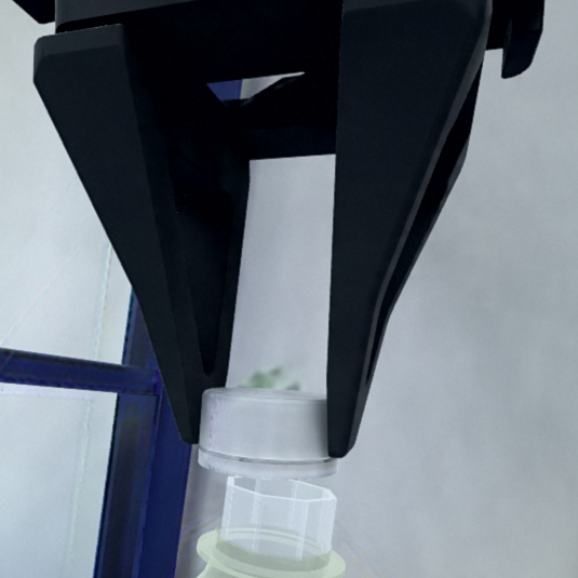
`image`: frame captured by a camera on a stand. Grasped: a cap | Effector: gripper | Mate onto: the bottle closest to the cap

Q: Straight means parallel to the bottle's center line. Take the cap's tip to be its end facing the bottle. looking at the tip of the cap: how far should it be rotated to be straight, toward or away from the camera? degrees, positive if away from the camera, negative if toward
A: -3.1°
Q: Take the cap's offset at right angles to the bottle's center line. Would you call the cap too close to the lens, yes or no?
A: No
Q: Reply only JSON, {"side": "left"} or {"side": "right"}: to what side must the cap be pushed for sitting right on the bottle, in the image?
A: {"side": "right"}
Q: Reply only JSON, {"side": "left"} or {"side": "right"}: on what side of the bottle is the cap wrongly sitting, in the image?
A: {"side": "left"}
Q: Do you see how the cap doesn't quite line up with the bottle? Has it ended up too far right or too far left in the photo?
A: It's ended up too far left.
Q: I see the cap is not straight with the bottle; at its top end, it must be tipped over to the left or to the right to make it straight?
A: It must be tipped to the right.
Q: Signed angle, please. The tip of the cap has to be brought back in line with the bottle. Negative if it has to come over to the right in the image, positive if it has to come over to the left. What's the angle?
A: 4.2°
